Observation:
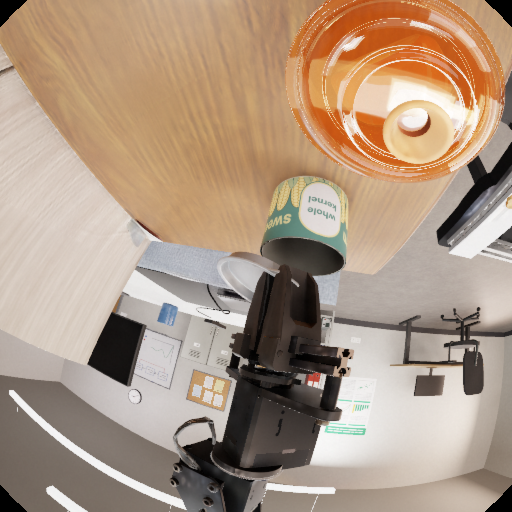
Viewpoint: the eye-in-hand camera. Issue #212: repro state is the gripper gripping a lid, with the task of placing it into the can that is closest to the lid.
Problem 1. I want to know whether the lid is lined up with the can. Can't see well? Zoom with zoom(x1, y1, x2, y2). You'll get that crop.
zoom(160, 160, 420, 420)
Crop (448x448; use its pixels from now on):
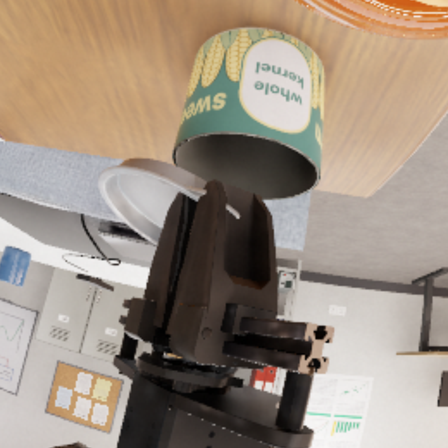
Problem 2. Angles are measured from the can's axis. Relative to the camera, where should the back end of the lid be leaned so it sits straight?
Away from the camera
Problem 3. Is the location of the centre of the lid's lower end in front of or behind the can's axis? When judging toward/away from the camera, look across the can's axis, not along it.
In front
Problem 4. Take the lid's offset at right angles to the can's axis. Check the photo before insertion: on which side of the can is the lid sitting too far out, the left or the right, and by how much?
The left, 23.1 mm
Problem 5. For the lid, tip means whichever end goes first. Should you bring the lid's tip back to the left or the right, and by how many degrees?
The left, 15°
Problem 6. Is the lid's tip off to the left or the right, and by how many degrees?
The right, 15°
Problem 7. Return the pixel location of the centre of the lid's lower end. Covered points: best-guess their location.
[181, 207]
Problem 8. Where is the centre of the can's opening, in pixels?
[245, 170]
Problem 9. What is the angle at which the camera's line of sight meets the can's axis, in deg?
65°
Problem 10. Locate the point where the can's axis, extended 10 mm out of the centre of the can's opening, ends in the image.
[242, 191]
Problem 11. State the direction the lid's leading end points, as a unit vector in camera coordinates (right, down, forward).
[0.47, -0.76, 0.46]
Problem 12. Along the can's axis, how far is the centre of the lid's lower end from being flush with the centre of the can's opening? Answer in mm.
24.3 mm
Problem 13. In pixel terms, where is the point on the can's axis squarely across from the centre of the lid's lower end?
[236, 224]
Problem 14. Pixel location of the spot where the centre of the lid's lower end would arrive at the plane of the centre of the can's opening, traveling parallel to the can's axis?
[193, 152]
